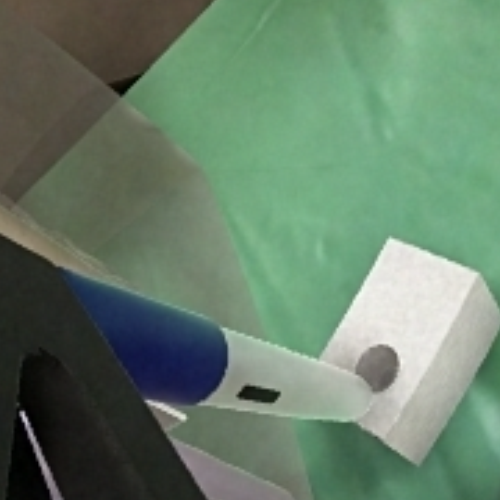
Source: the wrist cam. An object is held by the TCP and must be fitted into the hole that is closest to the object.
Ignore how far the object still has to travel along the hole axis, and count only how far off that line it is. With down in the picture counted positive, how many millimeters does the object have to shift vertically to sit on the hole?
-4.9 mm

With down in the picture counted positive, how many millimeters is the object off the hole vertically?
4.9 mm

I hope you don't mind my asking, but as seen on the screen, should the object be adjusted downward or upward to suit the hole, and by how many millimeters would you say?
Upward, 4.9 mm

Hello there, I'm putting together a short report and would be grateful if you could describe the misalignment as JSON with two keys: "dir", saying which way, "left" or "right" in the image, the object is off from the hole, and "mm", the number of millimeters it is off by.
{"dir": "left", "mm": 7.4}

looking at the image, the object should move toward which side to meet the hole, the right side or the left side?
the right side

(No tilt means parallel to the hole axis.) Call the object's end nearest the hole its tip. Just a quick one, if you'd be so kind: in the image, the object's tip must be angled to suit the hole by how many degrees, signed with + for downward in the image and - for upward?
+14°

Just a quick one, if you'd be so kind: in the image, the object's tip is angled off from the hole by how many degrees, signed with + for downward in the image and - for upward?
-14°

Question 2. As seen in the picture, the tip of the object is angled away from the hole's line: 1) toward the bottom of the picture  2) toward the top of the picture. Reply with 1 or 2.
2
